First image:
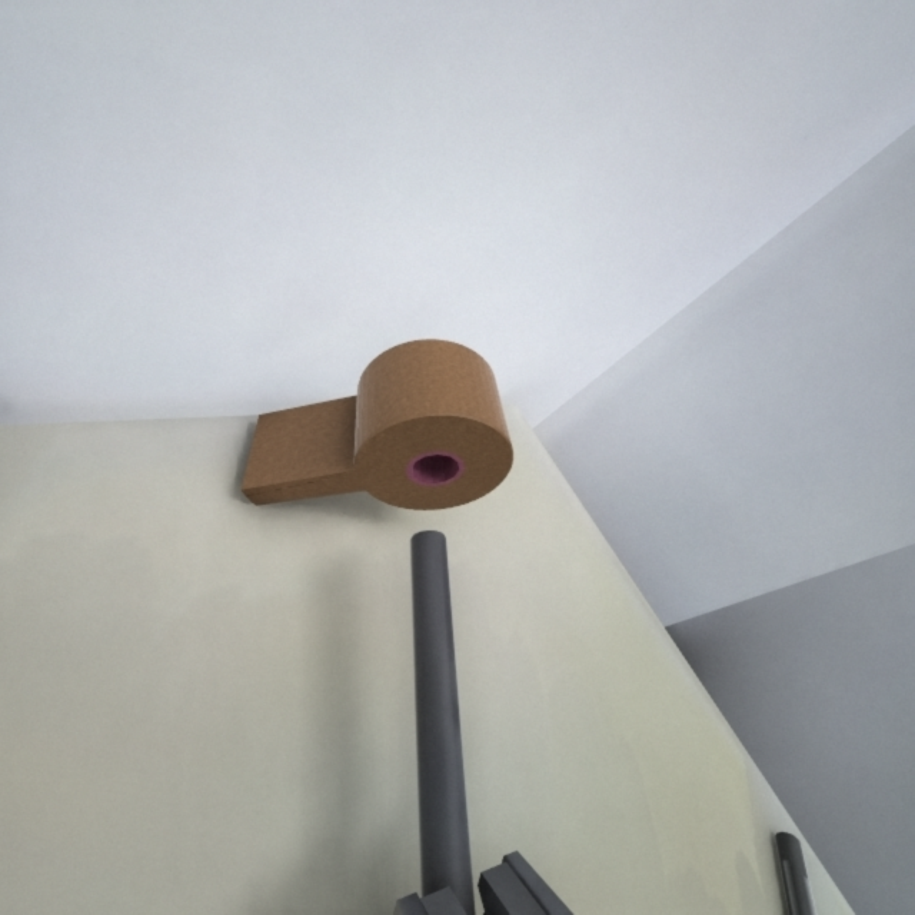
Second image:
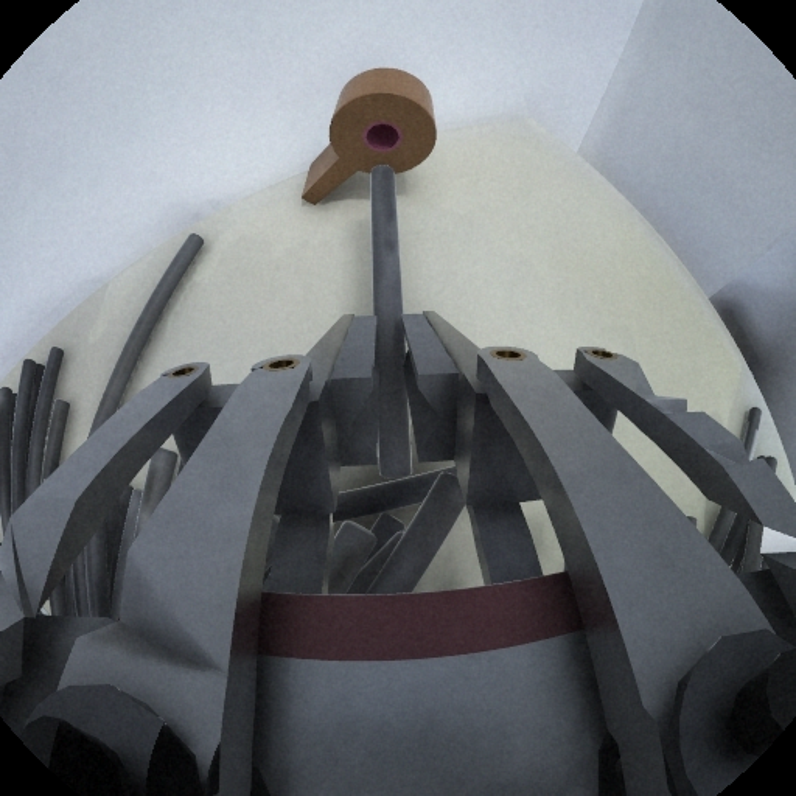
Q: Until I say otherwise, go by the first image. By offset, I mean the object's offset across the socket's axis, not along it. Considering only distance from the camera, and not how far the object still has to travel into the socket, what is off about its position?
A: It is too far from the camera
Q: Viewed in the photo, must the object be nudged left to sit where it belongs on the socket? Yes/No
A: No
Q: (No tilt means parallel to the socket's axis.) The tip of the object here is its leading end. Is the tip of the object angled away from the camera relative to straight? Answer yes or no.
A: no
